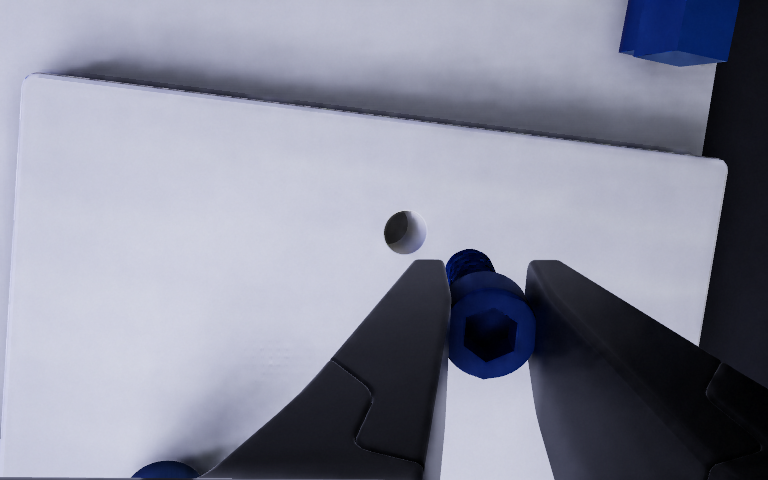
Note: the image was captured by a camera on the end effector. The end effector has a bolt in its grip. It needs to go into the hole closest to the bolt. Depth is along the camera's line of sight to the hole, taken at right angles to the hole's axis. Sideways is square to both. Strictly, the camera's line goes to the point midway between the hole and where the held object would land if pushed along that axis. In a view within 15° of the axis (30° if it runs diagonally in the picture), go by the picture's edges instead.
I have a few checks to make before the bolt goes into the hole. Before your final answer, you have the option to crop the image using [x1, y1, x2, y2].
[330, 140, 610, 420]
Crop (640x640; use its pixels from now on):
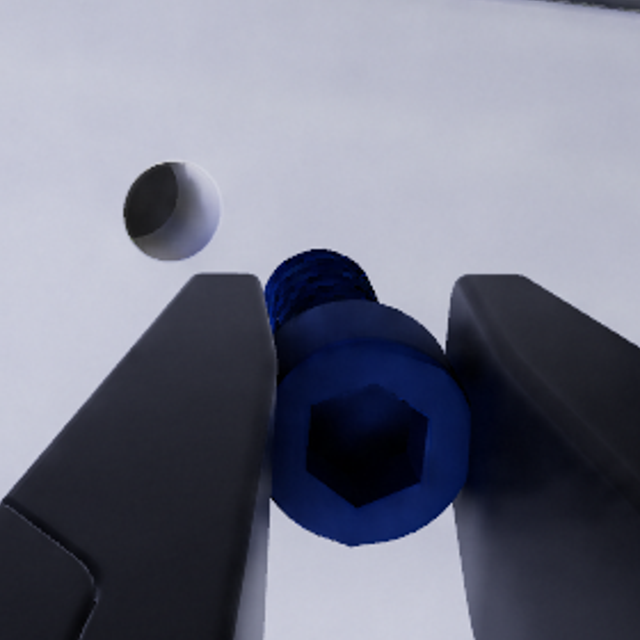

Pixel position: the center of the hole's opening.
(172, 211)

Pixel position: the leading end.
(316, 301)

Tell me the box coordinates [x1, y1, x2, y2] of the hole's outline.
[125, 162, 219, 260]

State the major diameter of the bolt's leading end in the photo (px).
114

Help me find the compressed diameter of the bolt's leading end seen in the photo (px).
106

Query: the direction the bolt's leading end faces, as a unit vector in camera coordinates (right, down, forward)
[0.01, -0.25, 0.97]

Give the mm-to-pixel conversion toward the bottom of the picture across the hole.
11.0

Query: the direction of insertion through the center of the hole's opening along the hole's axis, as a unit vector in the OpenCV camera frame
[-0.25, -0.14, 0.96]

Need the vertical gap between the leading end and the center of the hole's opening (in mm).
35.4

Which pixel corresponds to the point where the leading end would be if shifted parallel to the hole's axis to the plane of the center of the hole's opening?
(180, 230)

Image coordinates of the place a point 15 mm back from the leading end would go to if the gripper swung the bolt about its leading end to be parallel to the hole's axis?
(398, 343)

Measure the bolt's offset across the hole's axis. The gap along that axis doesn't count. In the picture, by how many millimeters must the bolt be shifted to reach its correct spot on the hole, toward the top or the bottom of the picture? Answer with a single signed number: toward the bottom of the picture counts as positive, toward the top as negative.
-1.2 mm

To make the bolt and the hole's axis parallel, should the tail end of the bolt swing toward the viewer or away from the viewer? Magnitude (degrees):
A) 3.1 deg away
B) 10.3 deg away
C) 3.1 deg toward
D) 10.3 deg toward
B

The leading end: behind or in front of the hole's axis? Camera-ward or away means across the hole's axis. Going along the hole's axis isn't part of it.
behind

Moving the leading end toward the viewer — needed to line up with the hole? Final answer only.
yes

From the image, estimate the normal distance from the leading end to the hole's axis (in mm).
1.9

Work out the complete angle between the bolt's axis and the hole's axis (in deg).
15.7
